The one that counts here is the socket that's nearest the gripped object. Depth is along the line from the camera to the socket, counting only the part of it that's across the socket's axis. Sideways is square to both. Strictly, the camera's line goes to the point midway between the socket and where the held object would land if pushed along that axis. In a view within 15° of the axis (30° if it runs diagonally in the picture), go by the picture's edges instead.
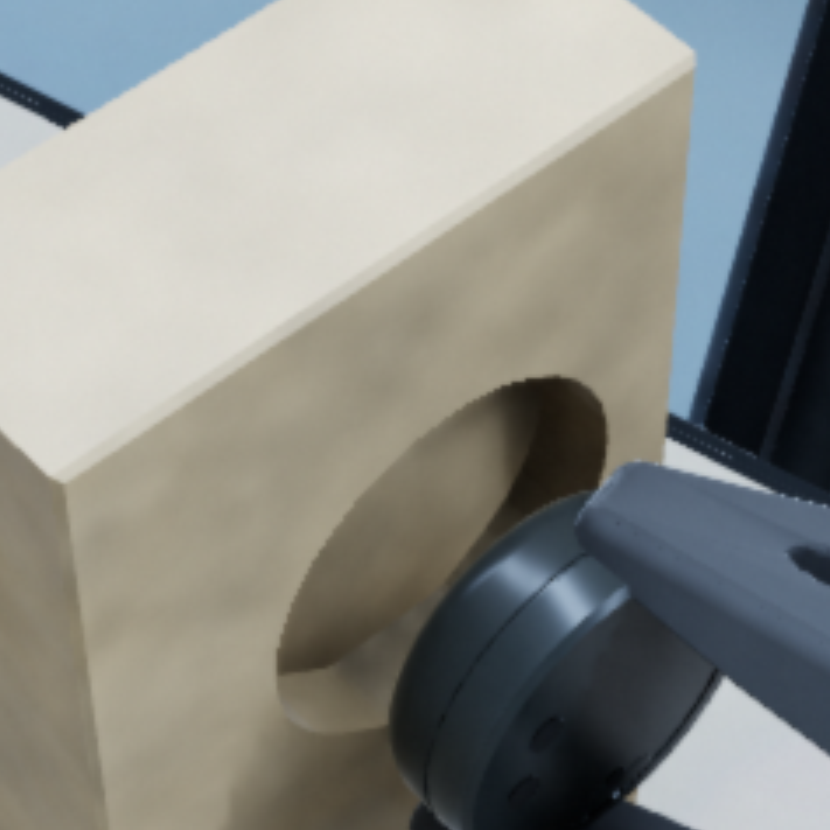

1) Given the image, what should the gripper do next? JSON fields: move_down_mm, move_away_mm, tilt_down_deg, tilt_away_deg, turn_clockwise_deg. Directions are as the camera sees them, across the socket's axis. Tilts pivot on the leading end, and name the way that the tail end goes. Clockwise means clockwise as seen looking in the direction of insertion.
{"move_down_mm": -0.1, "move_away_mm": -0.4, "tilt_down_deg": 0, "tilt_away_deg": 0, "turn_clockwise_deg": 0}
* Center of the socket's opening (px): x=446, y=560
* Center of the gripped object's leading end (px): x=501, y=611
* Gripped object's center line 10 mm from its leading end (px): x=589, y=692
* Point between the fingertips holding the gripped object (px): x=510, y=641
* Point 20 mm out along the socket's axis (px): x=622, y=718
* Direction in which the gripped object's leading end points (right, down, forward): [-0.66, -0.58, 0.48]
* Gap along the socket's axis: 6.3 mm
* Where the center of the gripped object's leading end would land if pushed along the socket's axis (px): x=447, y=563
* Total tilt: 0.5°
